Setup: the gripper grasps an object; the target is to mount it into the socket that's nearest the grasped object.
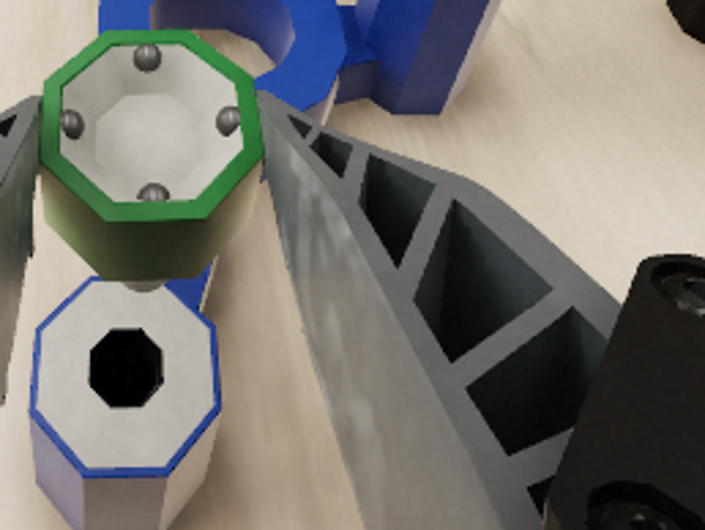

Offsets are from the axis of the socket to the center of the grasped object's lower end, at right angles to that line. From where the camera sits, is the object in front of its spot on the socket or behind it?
behind

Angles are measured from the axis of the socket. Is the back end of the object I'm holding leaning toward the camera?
Yes.

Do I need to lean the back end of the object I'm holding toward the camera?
No.

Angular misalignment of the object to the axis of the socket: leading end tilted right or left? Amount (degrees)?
1° right

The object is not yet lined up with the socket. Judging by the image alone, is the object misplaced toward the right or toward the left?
Toward the right

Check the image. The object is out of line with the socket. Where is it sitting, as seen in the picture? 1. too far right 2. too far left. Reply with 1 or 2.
1
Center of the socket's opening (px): (125, 367)
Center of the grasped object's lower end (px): (143, 264)
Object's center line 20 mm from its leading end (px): (146, 206)
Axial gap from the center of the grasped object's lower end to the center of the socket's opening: 32.7 mm
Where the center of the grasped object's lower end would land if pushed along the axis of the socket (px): (136, 347)
